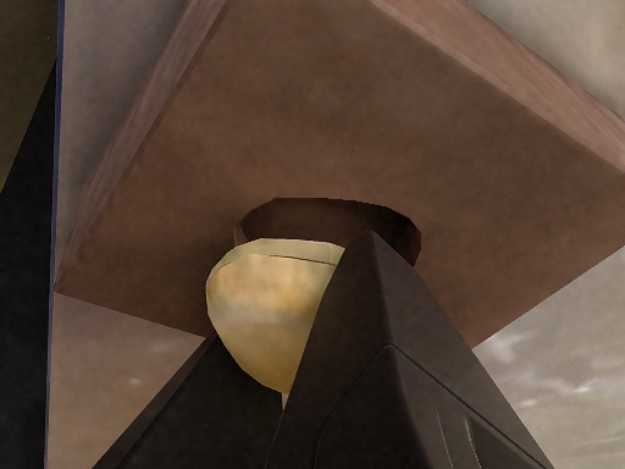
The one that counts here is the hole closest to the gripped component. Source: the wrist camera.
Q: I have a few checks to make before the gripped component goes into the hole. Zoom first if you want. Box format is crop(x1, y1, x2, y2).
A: crop(130, 79, 520, 469)
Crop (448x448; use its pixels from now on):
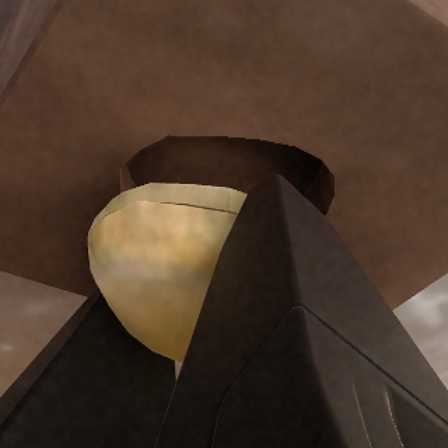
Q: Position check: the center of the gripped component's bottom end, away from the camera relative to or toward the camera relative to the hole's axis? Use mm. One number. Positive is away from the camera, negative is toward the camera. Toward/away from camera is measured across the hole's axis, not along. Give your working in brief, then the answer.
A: Leading end at (198, 246), hole at (223, 203)
Gap along the axis ≈ 6.6 mm
Pushed straight in, it lands at (195, 207)
Its miss has a component of 1.7 px away from the camera
Scale that way ≈ 4.87 px/mm
Offset = 1.7 / 4.87 = 0.3 mm
=> 0.3
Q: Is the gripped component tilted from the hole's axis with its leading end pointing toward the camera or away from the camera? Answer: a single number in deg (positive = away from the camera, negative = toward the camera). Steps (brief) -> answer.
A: If it were straight, the gripped component would be seen about 52° from end-on
It's seen about 46° from end-on
Its back end leans 52 - 46 = 6° toward the camera, so its leading end points away from the camera
=> 6
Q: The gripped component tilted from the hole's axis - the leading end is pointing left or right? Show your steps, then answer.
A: Leading end at (198, 246)
10 mm back along its center line: (194, 307)
If it were straight, that would be at (203, 312)
The difference has a component of 8.3 px left
At about 8.43 px/mm, that's 8.3 / 8.43 = 1.0 mm
Its back end leans asin(1.0 / 10) = 6° that way, so its leading end points right
=> right
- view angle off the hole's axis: 49 degrees
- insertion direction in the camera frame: [-0.07, -0.73, 0.68]
